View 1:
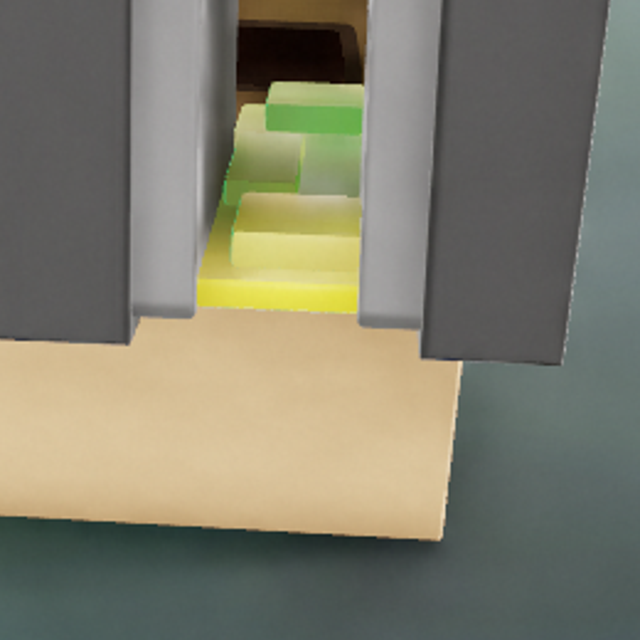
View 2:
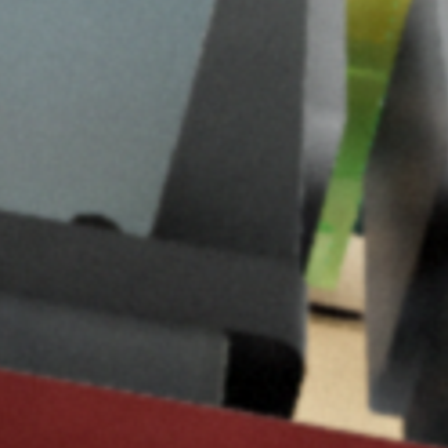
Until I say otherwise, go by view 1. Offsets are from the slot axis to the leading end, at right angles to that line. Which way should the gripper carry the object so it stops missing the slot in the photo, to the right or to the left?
It should carry it to the left.
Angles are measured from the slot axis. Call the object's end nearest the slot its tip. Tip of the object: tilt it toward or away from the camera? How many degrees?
Toward, 25.1°
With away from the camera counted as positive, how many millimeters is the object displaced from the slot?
2.5 mm
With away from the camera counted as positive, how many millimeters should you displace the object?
-2.5 mm
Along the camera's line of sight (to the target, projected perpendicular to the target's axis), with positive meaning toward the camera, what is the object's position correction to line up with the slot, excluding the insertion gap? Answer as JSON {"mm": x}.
{"mm": 2.5}
